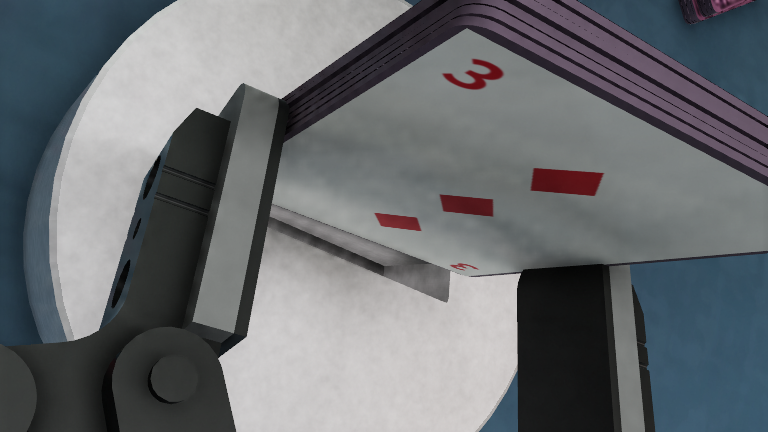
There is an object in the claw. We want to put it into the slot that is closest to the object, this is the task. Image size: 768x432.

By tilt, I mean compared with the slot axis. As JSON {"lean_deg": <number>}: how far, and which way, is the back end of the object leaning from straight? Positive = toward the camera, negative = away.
{"lean_deg": 4}
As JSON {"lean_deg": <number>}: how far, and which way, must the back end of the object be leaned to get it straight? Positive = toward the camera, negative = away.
{"lean_deg": -4}
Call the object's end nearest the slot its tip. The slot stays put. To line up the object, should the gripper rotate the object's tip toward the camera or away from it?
Rotate the tip 4° toward the camera.
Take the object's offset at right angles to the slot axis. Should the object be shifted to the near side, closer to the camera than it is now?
No
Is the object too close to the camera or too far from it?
Too close
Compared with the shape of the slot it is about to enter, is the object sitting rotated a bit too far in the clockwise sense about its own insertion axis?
No
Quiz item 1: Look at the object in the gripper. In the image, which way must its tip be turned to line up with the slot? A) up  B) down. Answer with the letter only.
A
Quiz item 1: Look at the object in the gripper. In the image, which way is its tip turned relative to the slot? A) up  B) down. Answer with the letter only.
B
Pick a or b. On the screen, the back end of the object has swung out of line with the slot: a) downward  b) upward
b
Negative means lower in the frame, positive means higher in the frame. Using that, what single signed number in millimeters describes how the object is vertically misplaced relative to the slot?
+3.4 mm
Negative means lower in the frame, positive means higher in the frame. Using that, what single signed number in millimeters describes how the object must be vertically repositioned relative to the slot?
-3.4 mm
